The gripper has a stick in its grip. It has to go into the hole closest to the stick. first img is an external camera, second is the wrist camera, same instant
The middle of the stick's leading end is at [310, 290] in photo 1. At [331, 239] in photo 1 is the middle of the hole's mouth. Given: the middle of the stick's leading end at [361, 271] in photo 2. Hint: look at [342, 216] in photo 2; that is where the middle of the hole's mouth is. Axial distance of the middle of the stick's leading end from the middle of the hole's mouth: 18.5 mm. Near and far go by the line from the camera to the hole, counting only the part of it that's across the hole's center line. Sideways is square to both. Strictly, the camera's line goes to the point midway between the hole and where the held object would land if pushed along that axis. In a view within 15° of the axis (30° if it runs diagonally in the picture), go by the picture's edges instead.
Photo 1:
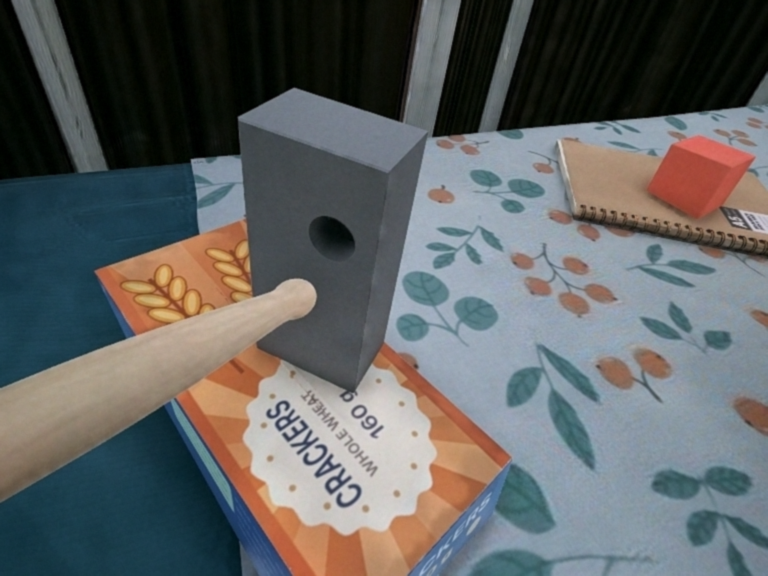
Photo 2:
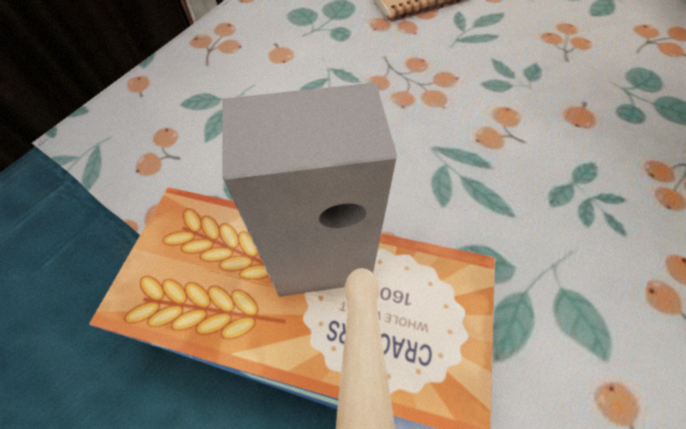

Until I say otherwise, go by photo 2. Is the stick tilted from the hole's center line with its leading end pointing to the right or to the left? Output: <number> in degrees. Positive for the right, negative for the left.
8

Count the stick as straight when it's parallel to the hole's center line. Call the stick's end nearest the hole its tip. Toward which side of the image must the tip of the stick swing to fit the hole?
Left

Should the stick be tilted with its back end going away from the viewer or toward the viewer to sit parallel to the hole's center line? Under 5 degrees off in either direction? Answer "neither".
away

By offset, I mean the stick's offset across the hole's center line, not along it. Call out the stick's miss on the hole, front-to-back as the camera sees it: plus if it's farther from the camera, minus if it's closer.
+5.8 mm
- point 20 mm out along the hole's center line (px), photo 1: [297, 275]
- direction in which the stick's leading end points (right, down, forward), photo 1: [0.50, -0.30, 0.81]
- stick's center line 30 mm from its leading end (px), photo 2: [363, 359]
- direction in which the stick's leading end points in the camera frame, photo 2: [0.02, -0.70, 0.71]
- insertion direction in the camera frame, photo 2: [-0.15, -0.86, 0.49]
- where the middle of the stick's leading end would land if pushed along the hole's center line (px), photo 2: [352, 222]
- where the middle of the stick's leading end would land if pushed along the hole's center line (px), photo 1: [340, 256]

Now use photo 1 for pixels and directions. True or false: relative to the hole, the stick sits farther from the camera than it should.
True

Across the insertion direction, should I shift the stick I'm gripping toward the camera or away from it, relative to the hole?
I should shift it toward the camera.
